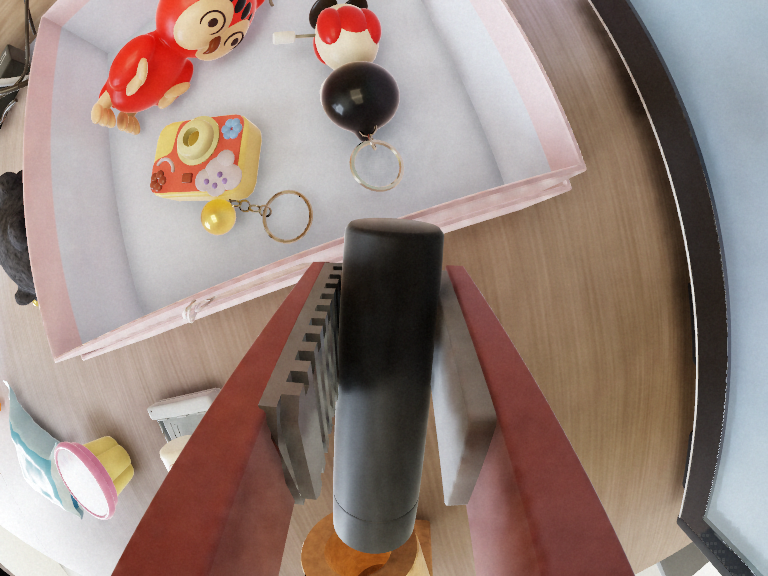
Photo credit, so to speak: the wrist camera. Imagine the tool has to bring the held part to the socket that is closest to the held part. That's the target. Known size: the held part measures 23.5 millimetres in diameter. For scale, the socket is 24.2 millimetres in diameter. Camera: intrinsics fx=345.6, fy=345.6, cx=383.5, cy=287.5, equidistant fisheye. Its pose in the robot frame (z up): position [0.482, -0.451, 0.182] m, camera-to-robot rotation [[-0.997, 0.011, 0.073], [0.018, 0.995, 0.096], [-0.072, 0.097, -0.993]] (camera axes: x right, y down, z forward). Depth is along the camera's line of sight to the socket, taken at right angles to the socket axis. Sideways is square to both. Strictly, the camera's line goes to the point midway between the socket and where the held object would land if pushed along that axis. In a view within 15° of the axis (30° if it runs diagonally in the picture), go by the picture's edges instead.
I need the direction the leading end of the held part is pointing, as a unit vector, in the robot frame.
[0.09, 0.97, -0.23]
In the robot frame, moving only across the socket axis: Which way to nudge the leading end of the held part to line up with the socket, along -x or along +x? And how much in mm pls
11.1 mm +x
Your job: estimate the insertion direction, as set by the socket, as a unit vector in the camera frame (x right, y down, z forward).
[0.20, 0.93, 0.31]
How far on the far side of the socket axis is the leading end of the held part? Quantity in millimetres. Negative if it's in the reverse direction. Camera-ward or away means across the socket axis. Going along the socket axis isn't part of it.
-7.5
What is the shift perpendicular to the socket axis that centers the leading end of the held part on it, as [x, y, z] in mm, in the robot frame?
[11.1, 1.3, -2.9]
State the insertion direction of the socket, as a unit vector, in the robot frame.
[-0.17, 0.96, -0.23]
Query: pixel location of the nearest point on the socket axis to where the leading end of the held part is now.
(338,515)
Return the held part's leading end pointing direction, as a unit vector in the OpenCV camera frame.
[-0.06, 0.94, 0.33]
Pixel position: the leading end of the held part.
(373,521)
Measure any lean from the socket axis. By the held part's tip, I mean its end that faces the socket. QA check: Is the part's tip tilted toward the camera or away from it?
The tip is tilted 7° away from the camera.
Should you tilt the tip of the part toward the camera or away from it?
toward
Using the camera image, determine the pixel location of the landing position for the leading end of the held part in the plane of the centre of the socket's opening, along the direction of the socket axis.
(388,554)
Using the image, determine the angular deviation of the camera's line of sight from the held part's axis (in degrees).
32
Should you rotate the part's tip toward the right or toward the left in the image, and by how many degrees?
Toward the right, 13°
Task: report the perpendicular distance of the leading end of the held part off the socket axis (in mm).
11.5
